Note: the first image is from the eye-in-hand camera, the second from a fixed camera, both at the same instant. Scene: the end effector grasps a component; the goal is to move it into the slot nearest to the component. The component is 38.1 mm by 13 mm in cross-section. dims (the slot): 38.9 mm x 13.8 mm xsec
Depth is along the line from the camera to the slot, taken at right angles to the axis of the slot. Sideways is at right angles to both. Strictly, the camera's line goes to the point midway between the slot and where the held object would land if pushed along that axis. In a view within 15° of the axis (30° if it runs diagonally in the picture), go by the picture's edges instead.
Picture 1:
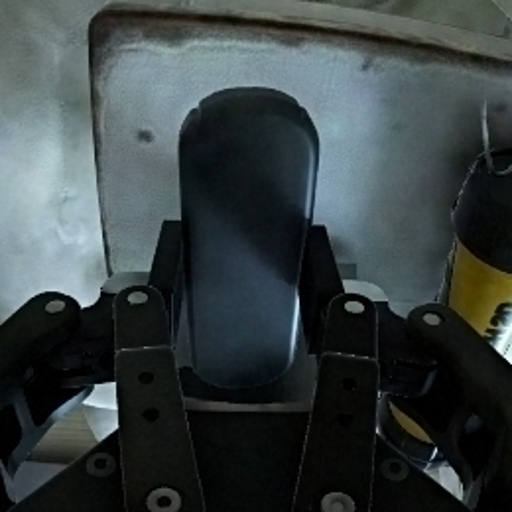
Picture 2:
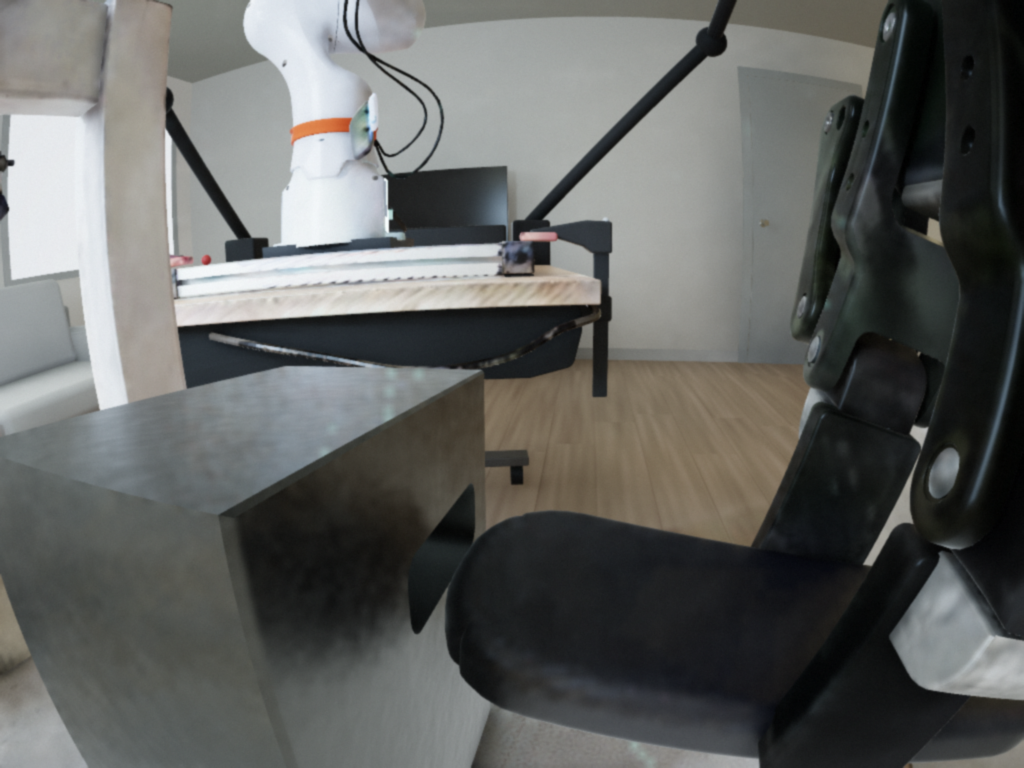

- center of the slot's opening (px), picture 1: [221, 384]
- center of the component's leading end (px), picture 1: [241, 378]
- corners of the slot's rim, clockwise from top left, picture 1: [176, 365], [273, 372], [269, 403], [169, 395]
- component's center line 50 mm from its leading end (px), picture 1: [245, 279]
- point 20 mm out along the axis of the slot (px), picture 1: [215, 357]
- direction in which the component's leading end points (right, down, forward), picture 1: [-0.02, 0.83, 0.56]
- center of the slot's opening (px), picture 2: [448, 549]
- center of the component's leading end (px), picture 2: [458, 579]
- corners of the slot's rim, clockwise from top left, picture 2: [474, 477], [475, 538], [413, 644], [405, 565]
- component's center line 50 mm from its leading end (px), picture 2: [762, 645]
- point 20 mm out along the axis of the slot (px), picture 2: [562, 559]
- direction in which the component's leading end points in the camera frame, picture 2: [-0.96, -0.19, 0.22]
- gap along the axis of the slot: 4.1 mm
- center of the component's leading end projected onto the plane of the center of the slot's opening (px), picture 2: [433, 576]
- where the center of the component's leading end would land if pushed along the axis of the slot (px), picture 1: [242, 383]

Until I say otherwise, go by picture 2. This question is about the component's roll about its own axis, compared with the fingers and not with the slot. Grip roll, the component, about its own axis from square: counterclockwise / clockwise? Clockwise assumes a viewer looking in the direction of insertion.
counterclockwise

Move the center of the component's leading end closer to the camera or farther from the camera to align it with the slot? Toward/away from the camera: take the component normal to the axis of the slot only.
farther

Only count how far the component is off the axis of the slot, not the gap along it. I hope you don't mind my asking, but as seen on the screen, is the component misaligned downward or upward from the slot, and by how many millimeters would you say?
Downward, 4.9 mm

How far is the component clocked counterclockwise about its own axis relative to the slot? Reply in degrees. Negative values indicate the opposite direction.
14

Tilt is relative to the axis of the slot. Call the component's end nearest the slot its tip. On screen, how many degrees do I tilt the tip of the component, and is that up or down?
10°, down

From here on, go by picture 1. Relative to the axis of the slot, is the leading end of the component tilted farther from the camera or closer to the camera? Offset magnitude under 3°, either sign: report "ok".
closer

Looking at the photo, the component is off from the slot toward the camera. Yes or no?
Yes

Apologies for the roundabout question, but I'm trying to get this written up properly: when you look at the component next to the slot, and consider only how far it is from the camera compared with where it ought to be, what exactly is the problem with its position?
It's too close to the camera
